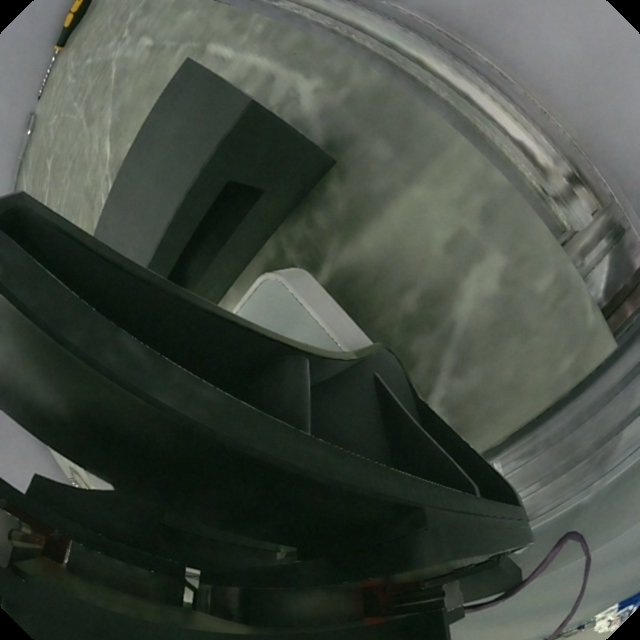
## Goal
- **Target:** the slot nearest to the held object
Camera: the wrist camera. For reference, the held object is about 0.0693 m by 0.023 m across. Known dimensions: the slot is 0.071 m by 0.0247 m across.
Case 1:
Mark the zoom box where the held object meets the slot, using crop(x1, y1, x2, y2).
crop(20, 130, 350, 460)
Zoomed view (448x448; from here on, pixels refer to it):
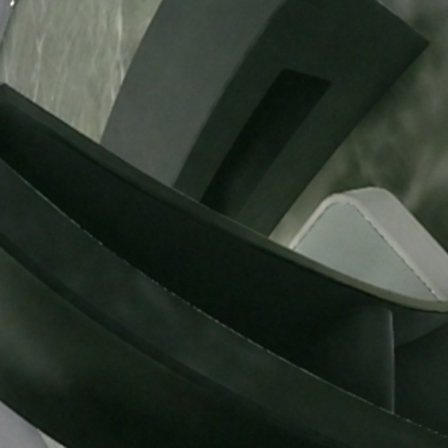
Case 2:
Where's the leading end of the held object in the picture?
(297, 251)
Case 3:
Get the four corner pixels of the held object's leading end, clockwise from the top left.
(330, 190), (368, 183), (275, 292), (236, 313)
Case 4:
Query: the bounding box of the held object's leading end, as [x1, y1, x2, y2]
[236, 183, 368, 313]
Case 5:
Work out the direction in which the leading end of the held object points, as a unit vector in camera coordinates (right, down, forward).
[-0.67, -0.74, 0.06]
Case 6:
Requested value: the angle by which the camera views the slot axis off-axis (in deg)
62.7
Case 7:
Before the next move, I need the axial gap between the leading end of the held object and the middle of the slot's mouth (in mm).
25
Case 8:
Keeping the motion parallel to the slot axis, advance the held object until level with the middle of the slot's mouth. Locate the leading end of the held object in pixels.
(252, 197)
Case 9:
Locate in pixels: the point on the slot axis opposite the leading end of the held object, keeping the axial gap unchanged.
(294, 231)
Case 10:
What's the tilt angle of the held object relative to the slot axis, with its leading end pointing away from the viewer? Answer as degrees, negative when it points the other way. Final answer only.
0.8
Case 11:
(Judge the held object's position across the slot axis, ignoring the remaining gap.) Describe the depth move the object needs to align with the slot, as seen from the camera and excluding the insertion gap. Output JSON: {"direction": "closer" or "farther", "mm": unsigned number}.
{"direction": "closer", "mm": 20}
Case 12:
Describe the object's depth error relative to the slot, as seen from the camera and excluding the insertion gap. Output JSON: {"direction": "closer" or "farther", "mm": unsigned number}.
{"direction": "farther", "mm": 20}
